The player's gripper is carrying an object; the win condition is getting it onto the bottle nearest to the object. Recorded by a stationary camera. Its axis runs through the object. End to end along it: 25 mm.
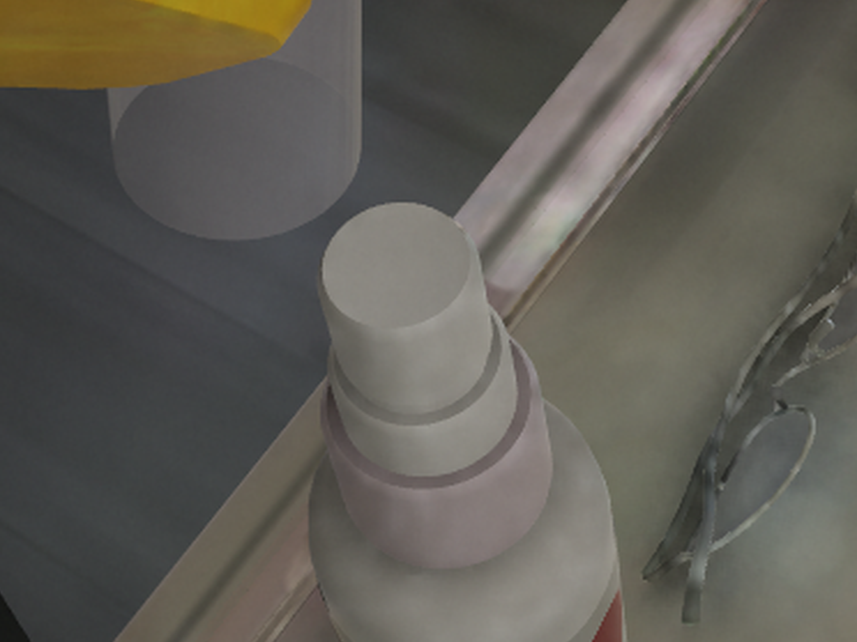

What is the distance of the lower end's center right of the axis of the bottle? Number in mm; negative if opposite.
-8.9
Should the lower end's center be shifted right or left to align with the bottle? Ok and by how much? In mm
Right, 8.9 mm
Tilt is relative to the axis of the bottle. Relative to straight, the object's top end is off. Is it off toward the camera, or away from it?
away
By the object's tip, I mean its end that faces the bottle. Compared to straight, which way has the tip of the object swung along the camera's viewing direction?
Toward the camera
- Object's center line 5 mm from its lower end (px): [234, 92]
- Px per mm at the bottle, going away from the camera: 10.8
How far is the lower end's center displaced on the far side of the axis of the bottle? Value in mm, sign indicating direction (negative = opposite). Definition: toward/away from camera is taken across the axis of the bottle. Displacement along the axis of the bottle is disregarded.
-5.2
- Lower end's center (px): [236, 145]
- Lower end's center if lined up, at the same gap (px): [351, 52]
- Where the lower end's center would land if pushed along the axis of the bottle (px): [297, 347]
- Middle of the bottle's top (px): [396, 263]
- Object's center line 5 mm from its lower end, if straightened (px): [222, 99]
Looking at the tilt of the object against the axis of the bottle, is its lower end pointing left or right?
Left
